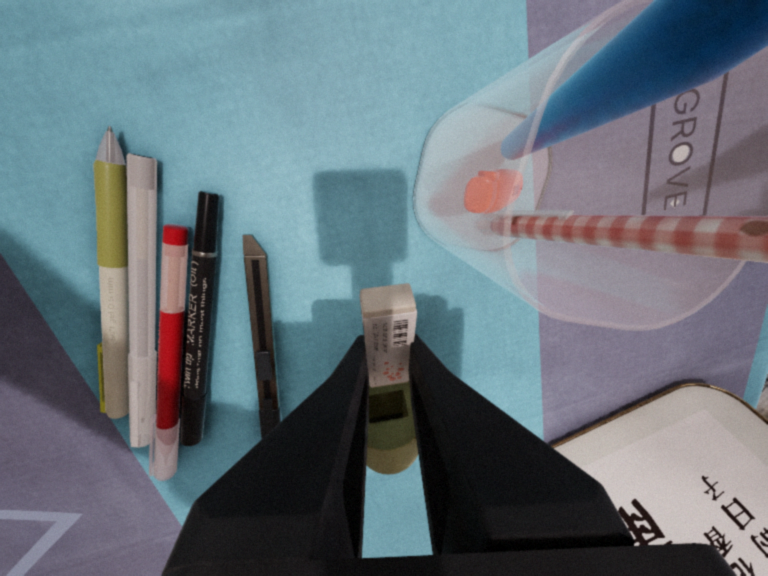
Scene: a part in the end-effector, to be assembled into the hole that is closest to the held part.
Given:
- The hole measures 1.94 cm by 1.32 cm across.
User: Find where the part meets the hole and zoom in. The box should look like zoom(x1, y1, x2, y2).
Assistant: zoom(270, 280, 470, 480)
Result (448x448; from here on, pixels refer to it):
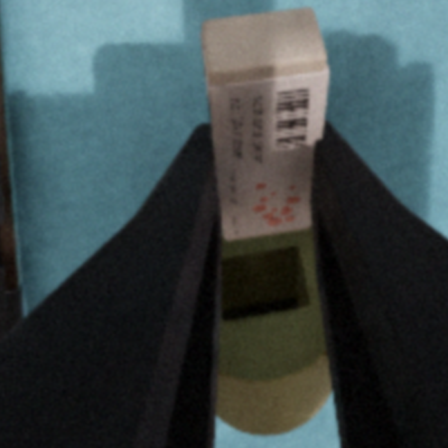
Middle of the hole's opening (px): (259, 282)
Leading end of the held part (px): (264, 212)
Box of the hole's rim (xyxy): [210, 245, 311, 322]
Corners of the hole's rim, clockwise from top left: (210, 260), (298, 245), (311, 305), (218, 322)
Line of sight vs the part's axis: 26 degrees
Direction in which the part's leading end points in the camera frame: [0.01, 0.66, 0.75]
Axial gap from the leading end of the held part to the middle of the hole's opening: 26.8 mm
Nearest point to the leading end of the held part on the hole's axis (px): (255, 226)
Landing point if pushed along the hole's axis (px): (267, 269)
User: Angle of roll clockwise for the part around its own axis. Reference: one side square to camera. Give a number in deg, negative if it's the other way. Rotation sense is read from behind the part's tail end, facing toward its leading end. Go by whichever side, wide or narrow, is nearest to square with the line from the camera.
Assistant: -9
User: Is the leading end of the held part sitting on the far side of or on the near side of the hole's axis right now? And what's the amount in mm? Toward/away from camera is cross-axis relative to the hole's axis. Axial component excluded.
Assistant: Far side, 2.6 mm
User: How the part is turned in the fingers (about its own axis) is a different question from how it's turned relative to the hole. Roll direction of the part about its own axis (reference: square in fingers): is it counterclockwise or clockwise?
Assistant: Counterclockwise
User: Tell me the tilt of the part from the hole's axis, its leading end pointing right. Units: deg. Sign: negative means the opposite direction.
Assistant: -1
